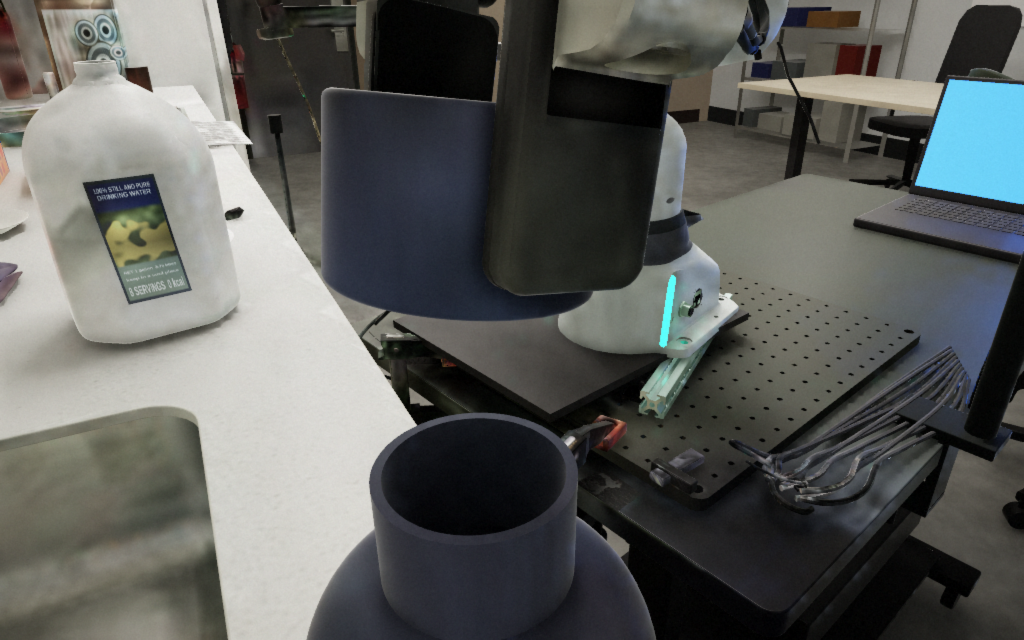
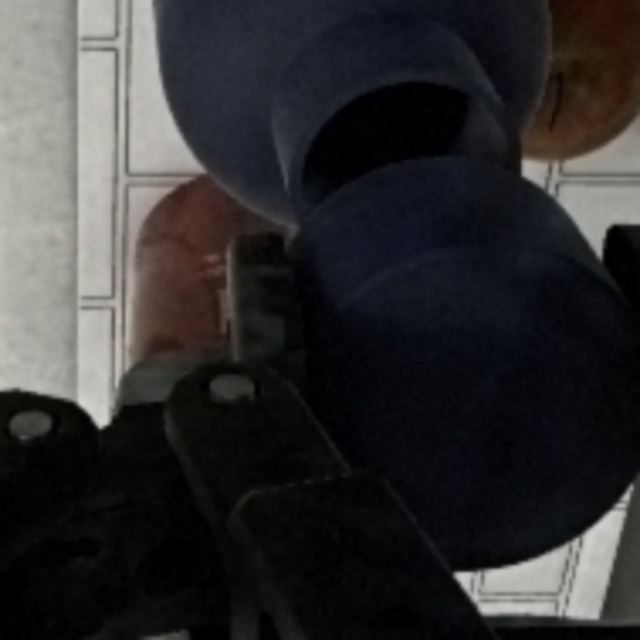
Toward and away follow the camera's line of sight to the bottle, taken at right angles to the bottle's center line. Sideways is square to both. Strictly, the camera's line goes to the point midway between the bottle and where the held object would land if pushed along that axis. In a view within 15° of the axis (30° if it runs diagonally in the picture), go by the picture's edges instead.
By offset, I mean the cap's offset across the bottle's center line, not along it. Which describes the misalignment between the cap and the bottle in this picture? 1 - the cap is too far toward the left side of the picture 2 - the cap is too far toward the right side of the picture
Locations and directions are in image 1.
1
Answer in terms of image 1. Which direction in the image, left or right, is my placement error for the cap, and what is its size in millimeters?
Left, 1.0 mm
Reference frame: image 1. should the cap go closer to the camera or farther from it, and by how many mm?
closer to the camera, 3.6 mm
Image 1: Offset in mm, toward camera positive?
-3.6 mm
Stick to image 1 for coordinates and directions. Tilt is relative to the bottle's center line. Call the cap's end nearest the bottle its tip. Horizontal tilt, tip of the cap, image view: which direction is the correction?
Right
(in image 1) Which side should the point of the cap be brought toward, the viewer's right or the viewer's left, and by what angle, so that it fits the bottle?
The viewer's right, 6°
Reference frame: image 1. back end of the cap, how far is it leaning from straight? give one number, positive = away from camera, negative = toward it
+7°
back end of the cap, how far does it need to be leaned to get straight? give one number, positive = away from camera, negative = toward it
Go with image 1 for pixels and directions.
-7°
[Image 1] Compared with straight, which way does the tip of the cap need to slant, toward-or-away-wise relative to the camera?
Away from the camera
